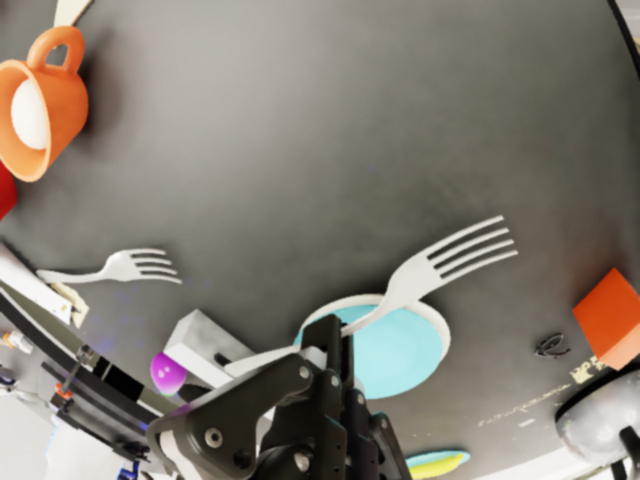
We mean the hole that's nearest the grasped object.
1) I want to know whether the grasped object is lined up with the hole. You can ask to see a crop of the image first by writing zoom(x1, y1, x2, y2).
zoom(180, 320, 280, 420)
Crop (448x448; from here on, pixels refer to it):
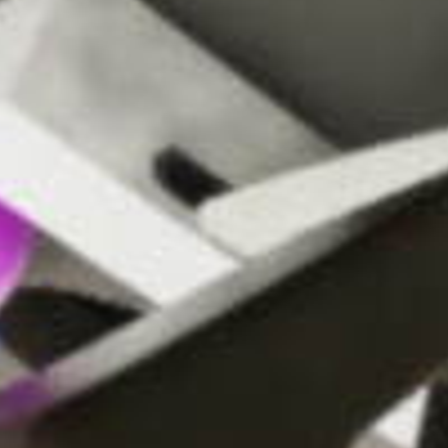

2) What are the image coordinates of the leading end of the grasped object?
(222, 237)

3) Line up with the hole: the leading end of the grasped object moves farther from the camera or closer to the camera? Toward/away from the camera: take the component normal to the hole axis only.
farther

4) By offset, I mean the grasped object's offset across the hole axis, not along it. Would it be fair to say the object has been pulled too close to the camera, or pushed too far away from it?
pulled

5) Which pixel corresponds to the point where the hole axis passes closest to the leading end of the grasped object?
(220, 197)

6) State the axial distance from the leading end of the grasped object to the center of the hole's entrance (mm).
1.5 mm

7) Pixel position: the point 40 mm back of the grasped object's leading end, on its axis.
(399, 170)

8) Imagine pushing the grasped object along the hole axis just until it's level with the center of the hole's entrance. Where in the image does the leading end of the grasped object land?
(216, 239)

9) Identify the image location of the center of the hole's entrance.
(214, 199)

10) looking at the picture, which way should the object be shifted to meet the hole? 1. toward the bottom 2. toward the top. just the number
2

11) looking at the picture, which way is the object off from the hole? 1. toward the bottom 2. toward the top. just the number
1

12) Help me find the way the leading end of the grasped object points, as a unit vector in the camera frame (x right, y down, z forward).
[-0.77, 0.49, 0.42]
